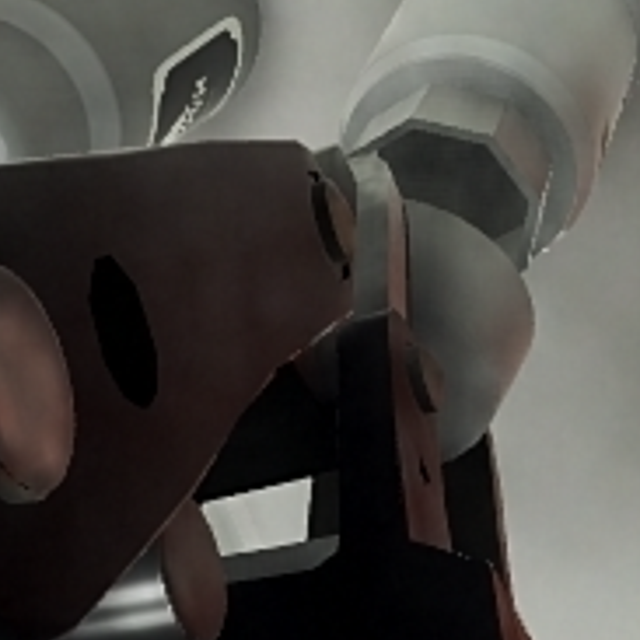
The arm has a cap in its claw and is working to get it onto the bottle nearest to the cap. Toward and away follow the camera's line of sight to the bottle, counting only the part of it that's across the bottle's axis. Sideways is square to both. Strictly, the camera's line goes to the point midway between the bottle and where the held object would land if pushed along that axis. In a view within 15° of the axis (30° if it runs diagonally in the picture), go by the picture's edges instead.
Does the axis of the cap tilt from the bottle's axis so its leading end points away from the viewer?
No
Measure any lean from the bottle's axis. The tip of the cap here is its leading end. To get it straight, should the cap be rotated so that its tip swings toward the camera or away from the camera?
Away from the camera
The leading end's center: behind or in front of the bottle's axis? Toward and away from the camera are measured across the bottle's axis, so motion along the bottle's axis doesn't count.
Behind
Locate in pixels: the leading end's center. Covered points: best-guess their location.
[402, 307]
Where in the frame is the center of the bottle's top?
[437, 213]
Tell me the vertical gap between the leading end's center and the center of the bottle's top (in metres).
0.010 m
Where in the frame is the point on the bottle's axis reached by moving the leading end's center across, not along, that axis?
[418, 251]
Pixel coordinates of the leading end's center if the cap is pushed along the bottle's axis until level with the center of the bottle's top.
[421, 267]
